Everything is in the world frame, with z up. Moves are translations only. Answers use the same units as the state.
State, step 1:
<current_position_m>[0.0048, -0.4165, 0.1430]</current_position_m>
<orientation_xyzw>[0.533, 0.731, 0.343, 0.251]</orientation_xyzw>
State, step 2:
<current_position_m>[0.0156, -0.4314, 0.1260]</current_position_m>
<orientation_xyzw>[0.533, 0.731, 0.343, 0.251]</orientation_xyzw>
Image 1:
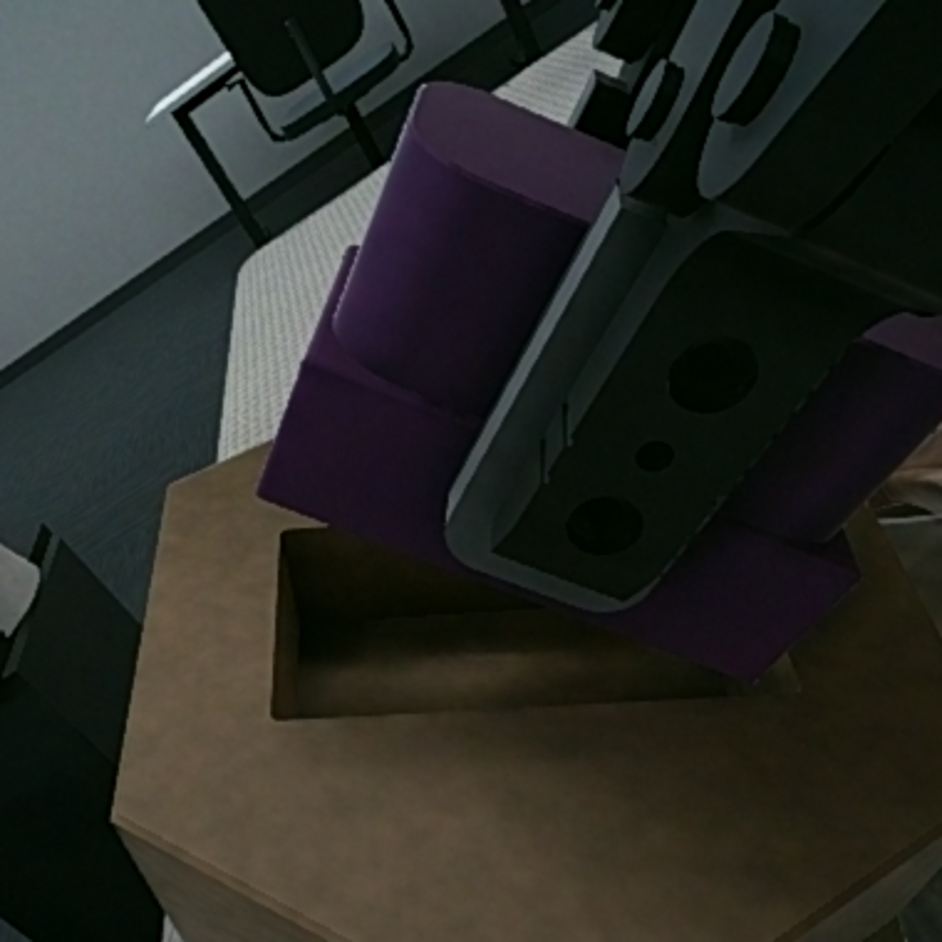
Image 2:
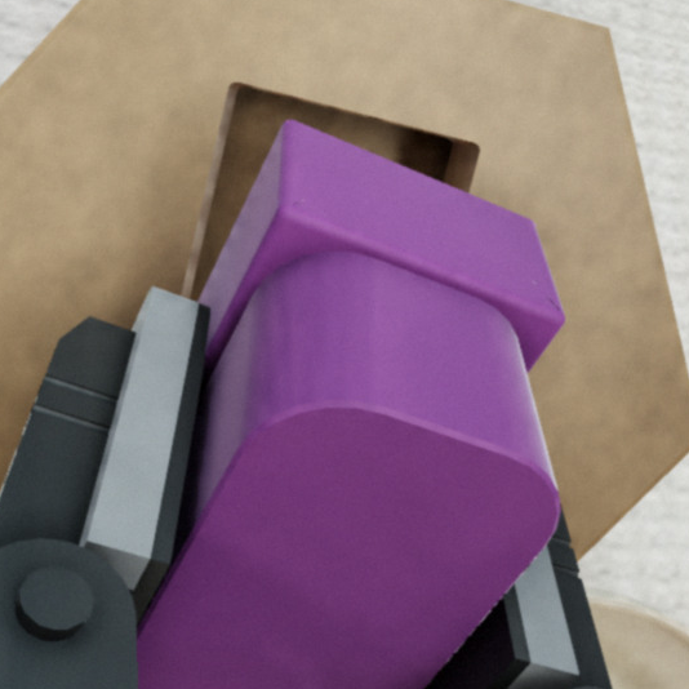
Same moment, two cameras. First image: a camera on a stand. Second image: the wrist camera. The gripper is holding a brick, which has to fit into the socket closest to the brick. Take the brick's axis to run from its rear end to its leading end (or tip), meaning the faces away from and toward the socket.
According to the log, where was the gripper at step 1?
[0.0048, -0.4165, 0.1430]
